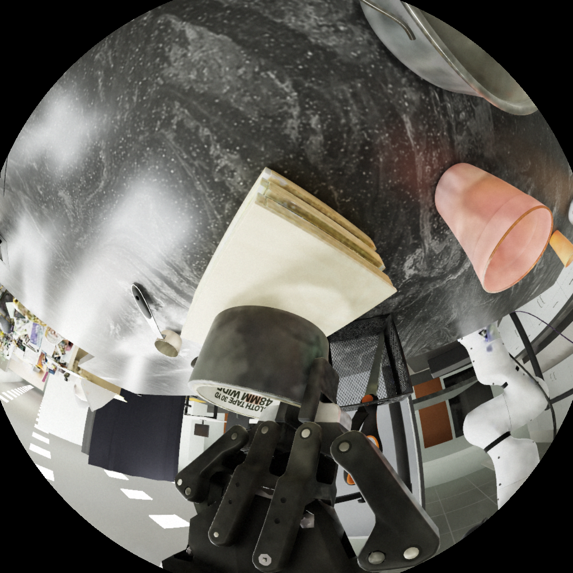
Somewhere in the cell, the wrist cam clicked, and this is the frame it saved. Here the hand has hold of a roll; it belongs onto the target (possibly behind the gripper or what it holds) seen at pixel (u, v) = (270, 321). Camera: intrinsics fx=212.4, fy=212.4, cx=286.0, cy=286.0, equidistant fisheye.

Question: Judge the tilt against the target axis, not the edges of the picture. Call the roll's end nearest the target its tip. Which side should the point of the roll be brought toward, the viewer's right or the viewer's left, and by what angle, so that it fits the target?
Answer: The viewer's left, 11°

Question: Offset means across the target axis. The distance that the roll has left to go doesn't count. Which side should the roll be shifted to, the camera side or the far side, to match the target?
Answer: The camera side, 4.7 mm.

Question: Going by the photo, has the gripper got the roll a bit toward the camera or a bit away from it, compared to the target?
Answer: A bit away from the camera, 4.7 mm.

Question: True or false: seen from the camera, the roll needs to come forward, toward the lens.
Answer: True

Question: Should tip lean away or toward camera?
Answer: toward
